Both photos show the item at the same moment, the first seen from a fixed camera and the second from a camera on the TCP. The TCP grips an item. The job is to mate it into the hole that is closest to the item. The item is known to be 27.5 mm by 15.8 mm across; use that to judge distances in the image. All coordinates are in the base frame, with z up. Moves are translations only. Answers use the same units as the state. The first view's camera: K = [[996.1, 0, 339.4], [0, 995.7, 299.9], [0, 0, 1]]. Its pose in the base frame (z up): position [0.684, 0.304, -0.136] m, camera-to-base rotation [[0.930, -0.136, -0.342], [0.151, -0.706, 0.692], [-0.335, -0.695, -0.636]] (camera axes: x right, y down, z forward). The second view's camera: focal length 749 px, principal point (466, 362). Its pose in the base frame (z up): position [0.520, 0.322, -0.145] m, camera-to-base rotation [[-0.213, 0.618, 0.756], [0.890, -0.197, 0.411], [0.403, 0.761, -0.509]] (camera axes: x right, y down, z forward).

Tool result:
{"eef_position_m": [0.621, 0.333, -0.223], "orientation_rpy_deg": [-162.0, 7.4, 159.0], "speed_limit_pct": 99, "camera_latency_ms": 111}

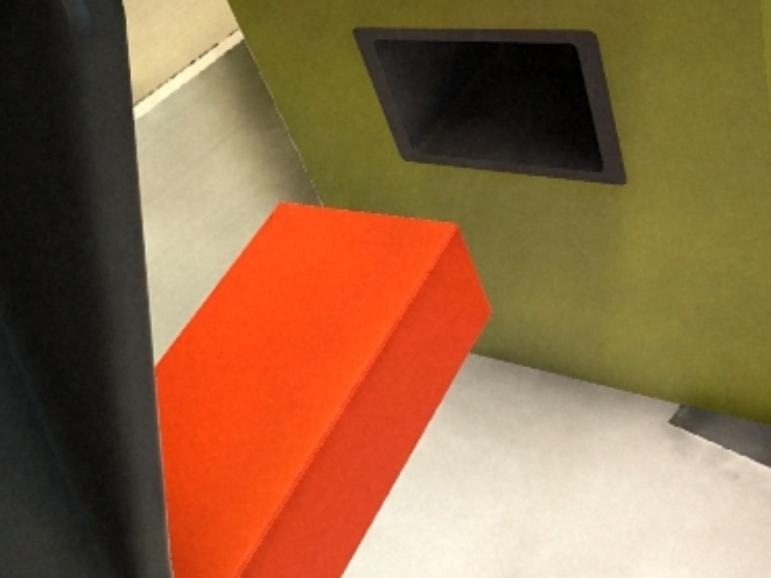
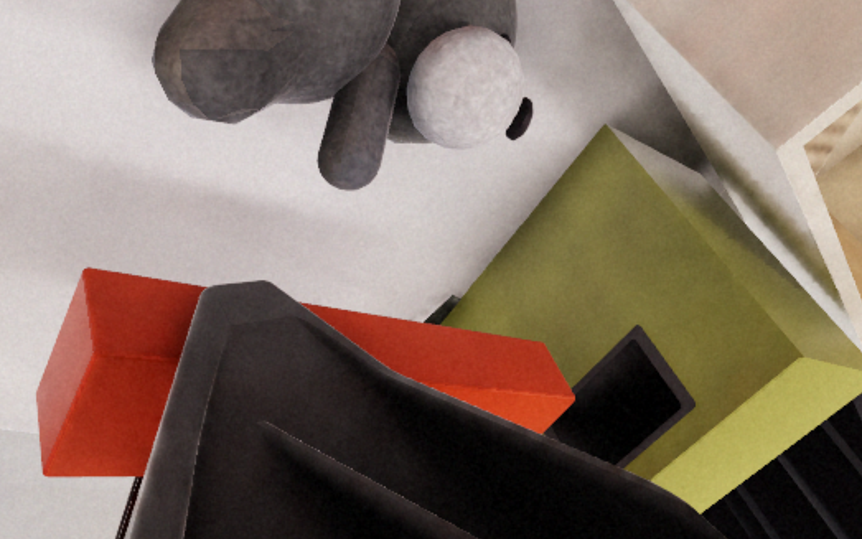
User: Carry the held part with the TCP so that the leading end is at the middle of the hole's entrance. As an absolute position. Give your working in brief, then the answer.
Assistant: Now at [0.621, 0.333, -0.223]
Move by [0.012, 0.028, 0.001]
x: 0.621 + 0.012 = 0.633
y: 0.333 + 0.028 = 0.361
z: -0.223 + 0.001 = -0.222
Final answer: [0.633, 0.361, -0.222]
